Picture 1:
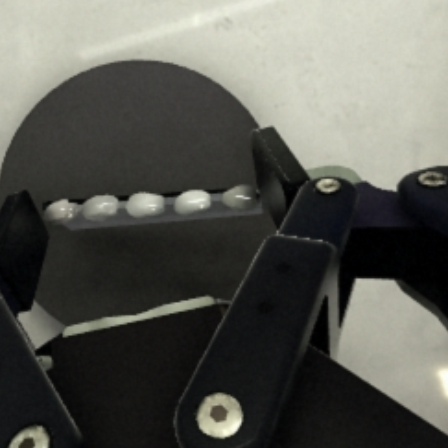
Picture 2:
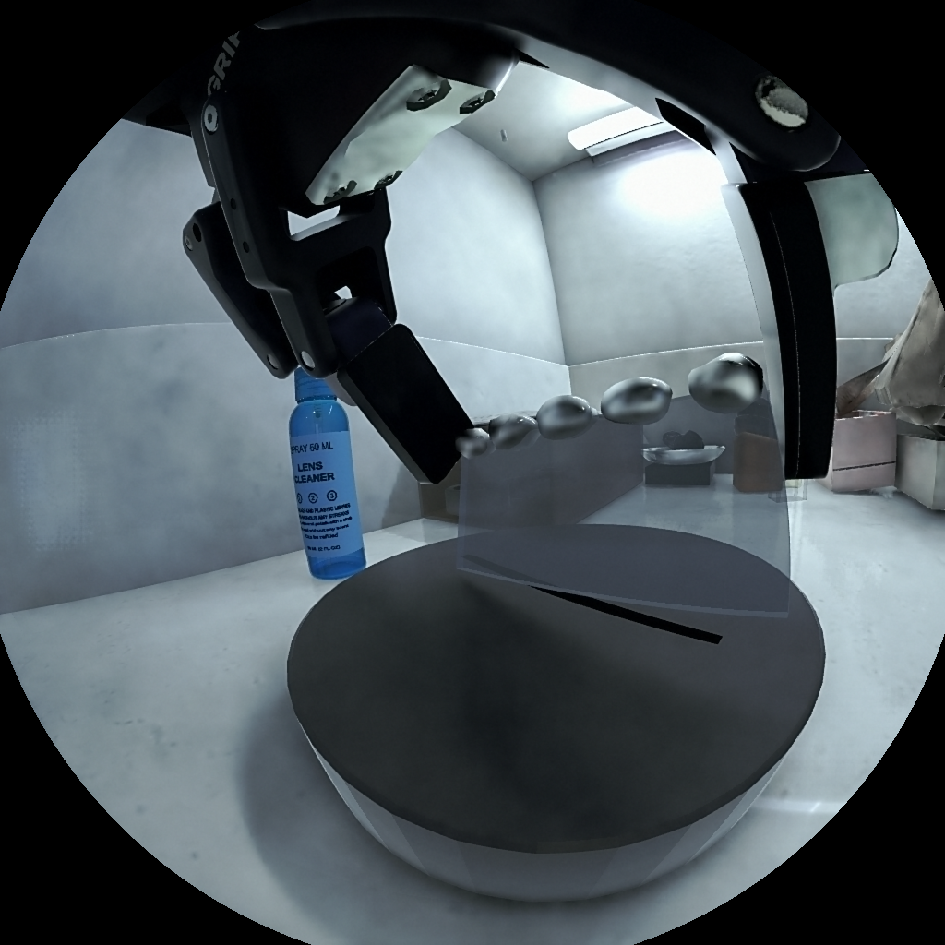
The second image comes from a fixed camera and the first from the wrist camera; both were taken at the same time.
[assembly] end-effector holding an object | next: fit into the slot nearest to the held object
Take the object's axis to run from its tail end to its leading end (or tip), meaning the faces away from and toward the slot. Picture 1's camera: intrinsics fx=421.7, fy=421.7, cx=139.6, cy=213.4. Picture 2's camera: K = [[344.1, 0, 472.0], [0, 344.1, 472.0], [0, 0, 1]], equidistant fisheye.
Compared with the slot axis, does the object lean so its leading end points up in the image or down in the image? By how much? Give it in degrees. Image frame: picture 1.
7 degrees down
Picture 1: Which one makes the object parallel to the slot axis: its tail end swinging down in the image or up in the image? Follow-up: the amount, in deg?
7 degrees down
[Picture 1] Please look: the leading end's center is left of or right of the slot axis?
right
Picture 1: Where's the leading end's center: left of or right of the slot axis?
right
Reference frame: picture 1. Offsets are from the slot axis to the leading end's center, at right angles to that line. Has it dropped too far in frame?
Yes
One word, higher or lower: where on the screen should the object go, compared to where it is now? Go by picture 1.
higher
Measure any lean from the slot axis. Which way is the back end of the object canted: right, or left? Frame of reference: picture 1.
It's canted left.
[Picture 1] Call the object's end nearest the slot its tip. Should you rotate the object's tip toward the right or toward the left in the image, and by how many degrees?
Toward the left, 8°
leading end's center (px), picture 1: [161, 219]
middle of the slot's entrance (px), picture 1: [133, 200]
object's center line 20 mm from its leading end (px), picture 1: [150, 210]
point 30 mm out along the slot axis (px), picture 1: [121, 193]
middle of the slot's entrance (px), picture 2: [557, 591]
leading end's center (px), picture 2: [571, 593]
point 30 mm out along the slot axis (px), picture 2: [552, 460]
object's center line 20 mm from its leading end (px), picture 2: [568, 484]
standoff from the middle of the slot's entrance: 7 mm
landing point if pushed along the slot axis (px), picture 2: [571, 623]
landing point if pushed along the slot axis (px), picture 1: [162, 220]
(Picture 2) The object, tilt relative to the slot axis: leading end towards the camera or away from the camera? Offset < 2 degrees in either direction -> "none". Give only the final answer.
towards
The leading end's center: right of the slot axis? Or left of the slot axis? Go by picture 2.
right
